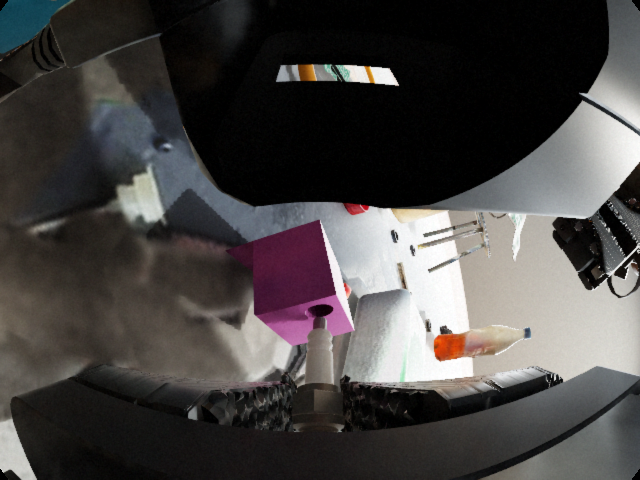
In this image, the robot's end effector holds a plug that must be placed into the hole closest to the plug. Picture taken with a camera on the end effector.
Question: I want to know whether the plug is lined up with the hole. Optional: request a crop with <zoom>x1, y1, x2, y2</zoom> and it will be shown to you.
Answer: <zoom>270, 280, 390, 400</zoom>
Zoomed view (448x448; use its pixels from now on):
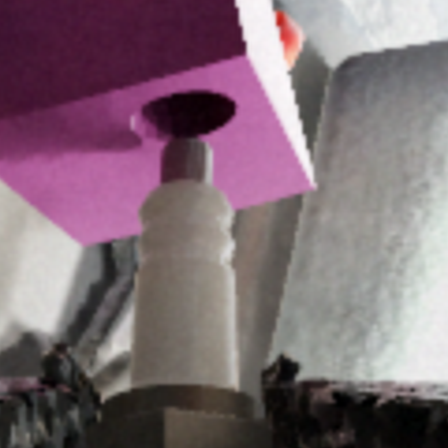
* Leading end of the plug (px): (186,148)
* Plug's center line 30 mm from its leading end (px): (183,392)
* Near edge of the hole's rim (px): (179,92)
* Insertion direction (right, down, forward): [-0.15, -0.73, 0.66]
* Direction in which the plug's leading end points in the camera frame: [0.01, -0.64, 0.77]
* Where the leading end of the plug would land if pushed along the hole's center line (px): (184,134)
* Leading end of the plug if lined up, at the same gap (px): (186,131)
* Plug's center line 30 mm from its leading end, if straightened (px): (232,400)

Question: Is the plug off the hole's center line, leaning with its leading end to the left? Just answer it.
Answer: No

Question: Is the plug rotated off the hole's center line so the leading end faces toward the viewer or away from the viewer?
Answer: Away

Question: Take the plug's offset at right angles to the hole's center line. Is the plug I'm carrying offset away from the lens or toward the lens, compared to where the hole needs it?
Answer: It's offset away from the lens.

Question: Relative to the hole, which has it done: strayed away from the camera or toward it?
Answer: away
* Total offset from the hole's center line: 4.5 mm
